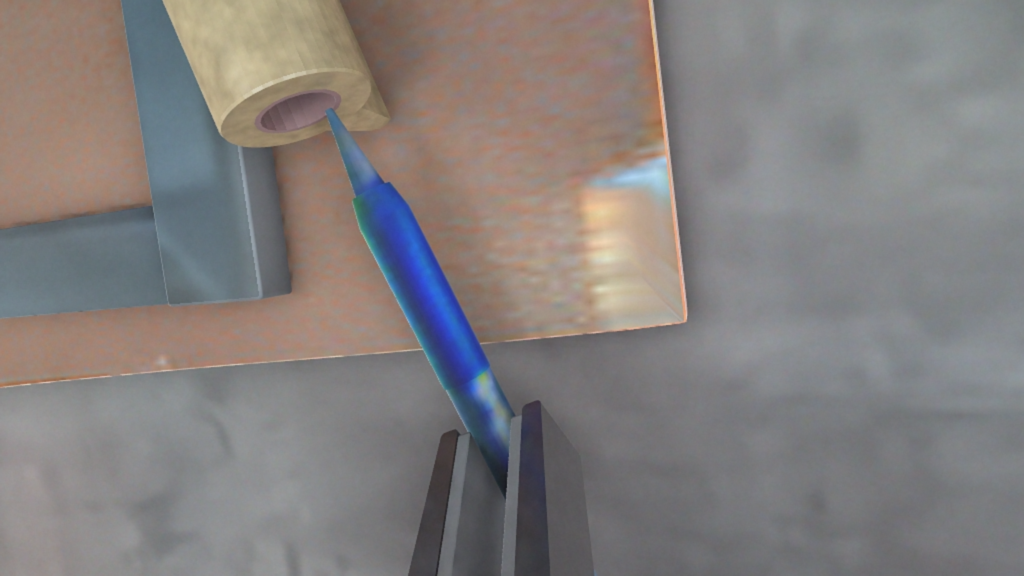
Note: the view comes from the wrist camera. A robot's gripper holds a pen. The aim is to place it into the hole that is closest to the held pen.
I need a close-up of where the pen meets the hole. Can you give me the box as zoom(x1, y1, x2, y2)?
zoom(210, 30, 420, 240)
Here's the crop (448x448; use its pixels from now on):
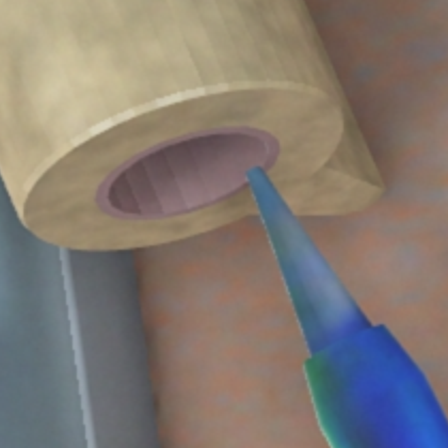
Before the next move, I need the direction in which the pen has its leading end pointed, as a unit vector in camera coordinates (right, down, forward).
[-0.44, -0.89, -0.12]
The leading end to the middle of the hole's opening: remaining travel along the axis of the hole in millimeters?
0.9 mm
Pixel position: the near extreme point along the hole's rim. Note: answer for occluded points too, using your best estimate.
(174, 143)
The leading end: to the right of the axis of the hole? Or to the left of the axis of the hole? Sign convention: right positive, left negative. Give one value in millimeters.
5.6
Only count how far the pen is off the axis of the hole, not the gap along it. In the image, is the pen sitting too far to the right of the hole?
Yes
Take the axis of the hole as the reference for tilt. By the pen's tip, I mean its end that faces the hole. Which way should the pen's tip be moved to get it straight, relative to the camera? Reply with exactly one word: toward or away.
away
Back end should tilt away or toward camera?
toward
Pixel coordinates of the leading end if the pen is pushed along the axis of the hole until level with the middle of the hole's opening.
(249, 161)
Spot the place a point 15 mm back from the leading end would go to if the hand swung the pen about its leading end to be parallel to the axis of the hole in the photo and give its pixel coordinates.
(314, 312)
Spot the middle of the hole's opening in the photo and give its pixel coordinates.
(190, 175)
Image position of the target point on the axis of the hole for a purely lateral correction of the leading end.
(193, 183)
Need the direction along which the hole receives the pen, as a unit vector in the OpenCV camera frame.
[-0.40, -0.92, 0.01]
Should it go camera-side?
Yes.
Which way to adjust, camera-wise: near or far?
Near.
